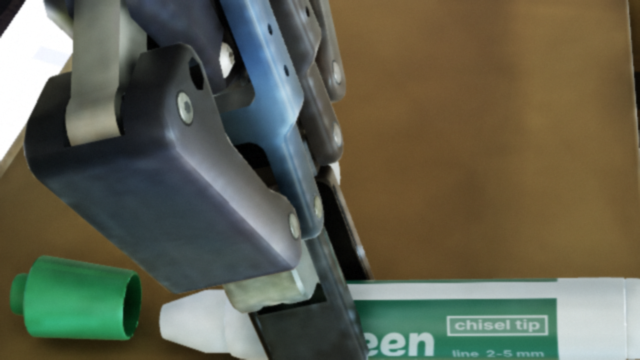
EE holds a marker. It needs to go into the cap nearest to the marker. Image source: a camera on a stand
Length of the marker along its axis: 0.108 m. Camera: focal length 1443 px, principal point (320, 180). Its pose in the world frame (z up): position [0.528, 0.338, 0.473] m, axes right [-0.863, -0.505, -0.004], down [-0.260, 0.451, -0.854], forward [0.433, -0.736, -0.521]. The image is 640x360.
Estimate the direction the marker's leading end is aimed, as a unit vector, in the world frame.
[0.93, 0.36, -0.12]

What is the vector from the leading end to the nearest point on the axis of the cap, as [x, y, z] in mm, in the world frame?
[0.6, -1.6, 2.4]

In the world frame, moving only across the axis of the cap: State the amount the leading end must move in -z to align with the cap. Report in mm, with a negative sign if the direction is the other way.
-2.4

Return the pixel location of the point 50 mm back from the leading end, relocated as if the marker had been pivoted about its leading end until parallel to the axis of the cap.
(379, 343)

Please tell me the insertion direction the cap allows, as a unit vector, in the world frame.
[0.94, 0.35, 0.00]

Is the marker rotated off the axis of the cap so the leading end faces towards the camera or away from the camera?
away

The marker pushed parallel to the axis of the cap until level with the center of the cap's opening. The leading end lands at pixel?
(130, 317)

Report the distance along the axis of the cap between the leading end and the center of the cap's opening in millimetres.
8.2 mm

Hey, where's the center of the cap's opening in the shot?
(131, 305)

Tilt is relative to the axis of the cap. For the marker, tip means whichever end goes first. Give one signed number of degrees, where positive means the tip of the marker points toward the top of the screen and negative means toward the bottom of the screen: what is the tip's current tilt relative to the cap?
-6

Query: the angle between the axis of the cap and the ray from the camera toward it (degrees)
74°

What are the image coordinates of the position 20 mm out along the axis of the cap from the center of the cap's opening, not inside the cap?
(215, 314)

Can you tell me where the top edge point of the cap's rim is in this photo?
(135, 273)

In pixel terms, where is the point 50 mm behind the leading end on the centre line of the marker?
(378, 320)

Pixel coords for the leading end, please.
(164, 321)

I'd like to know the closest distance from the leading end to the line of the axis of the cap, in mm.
2.9 mm
